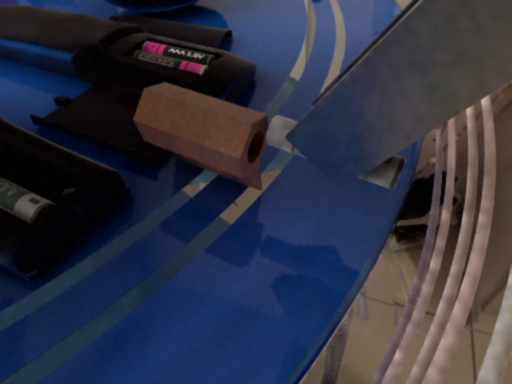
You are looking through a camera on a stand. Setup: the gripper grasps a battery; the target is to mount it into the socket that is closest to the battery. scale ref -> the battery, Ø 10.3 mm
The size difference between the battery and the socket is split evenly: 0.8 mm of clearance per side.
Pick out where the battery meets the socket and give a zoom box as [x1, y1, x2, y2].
[200, 70, 310, 180]
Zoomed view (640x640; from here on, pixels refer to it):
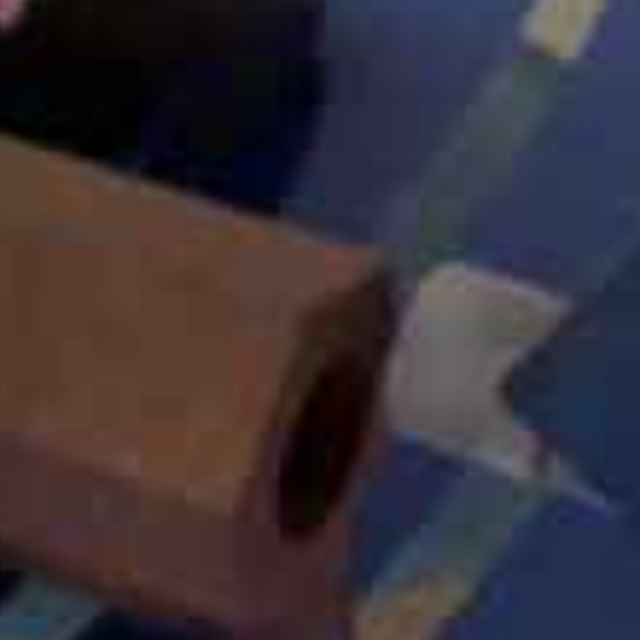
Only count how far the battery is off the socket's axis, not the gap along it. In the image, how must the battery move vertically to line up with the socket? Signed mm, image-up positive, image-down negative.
-7 mm
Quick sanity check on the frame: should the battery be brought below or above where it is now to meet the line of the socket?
Below
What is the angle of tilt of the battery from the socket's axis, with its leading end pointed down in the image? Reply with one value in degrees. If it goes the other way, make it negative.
-1
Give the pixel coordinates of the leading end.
(402, 340)
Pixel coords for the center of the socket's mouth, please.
(324, 447)
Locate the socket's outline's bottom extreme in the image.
(292, 544)
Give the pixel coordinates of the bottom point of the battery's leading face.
(373, 423)
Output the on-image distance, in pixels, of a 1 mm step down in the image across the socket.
17.3
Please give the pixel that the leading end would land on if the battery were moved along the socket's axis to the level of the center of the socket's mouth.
(373, 330)
